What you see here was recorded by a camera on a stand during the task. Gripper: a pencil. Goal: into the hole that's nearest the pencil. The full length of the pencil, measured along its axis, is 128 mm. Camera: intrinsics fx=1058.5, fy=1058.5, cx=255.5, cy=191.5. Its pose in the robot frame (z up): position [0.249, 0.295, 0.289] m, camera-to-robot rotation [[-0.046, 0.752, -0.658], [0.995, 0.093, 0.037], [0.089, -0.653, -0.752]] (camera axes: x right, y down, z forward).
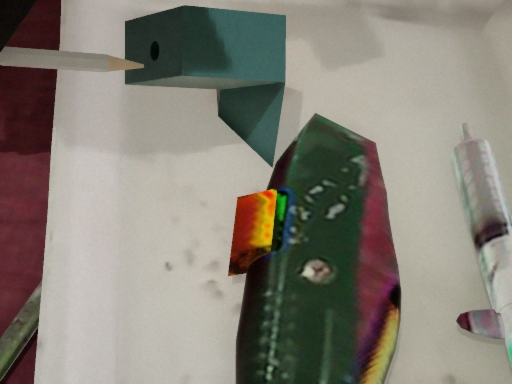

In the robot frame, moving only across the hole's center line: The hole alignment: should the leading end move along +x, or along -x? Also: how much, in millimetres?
-x, 1.8 mm

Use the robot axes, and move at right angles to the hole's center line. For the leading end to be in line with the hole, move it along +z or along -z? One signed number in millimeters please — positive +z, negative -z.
+5.8

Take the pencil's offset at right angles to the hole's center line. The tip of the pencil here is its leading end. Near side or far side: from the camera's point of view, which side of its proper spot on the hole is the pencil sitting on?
Far side

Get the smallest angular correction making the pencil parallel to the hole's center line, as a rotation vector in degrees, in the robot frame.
[0, 0, 1]

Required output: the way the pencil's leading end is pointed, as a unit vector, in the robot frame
[-0.38, 0.87, -0.32]

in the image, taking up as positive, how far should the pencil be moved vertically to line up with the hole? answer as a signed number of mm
+5.5 mm

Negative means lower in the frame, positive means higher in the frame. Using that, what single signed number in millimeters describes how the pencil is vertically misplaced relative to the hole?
-5.5 mm

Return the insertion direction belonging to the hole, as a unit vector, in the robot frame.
[-0.39, 0.86, -0.32]

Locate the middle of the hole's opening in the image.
[154, 50]

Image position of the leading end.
[143, 66]

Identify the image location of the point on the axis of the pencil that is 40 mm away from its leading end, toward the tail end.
[31, 58]

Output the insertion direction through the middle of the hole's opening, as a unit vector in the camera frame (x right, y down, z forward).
[0.85, -0.01, 0.53]

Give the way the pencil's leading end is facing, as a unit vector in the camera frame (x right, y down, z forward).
[0.85, 0.00, 0.52]

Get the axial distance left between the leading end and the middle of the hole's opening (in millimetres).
2.5 mm

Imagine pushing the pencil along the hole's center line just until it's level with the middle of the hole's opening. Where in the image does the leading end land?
[150, 66]

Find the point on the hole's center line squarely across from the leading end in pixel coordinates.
[148, 50]
